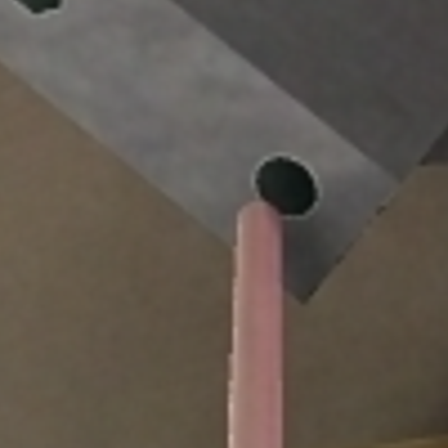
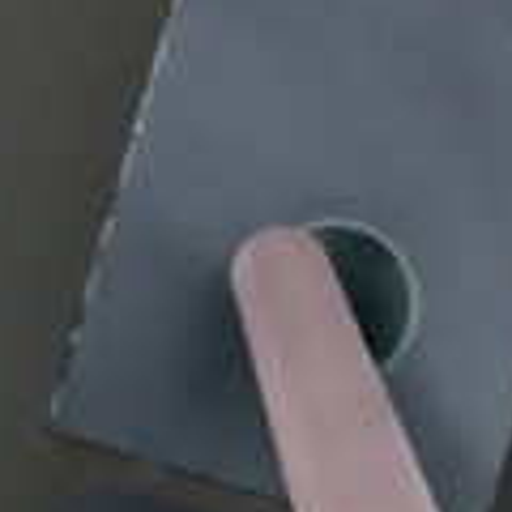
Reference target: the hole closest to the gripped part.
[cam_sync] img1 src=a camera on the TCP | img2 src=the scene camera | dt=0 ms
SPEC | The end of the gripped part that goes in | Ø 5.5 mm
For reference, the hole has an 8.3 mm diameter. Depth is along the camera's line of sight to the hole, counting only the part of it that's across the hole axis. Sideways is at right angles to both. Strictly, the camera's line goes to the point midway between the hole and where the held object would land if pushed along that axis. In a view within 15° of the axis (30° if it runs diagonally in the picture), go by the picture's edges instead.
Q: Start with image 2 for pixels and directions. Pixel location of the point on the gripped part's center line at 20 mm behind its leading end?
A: (317, 379)

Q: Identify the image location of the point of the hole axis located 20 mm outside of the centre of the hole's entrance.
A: (351, 257)

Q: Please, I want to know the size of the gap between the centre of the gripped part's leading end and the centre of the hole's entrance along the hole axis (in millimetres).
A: 3.5

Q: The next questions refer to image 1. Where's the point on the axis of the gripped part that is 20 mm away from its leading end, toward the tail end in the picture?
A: (257, 298)

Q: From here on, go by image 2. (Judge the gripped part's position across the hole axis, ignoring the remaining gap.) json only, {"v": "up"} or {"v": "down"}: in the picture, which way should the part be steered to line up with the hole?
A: {"v": "down"}

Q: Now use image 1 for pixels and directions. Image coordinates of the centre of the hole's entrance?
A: (286, 187)

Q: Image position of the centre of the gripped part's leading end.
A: (259, 213)

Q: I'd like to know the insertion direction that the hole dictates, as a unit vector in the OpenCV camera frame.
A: [0.32, -0.40, 0.86]

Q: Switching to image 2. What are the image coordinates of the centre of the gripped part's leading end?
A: (278, 268)

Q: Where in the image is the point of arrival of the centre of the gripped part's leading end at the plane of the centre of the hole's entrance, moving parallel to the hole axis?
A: (277, 275)

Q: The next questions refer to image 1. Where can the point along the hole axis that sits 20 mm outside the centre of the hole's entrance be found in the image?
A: (223, 258)

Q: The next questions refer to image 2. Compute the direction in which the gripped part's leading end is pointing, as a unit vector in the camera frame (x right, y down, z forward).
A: [-0.11, -0.36, 0.93]

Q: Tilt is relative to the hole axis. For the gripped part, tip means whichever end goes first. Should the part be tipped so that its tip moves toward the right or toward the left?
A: Its tip should move toward the right.

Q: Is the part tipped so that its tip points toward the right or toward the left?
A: Its tip points toward the left.

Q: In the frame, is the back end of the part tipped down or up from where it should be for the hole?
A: down

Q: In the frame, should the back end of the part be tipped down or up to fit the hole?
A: up

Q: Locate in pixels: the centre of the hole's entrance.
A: (334, 303)

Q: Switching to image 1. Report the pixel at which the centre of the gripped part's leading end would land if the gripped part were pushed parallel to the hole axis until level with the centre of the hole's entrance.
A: (269, 201)
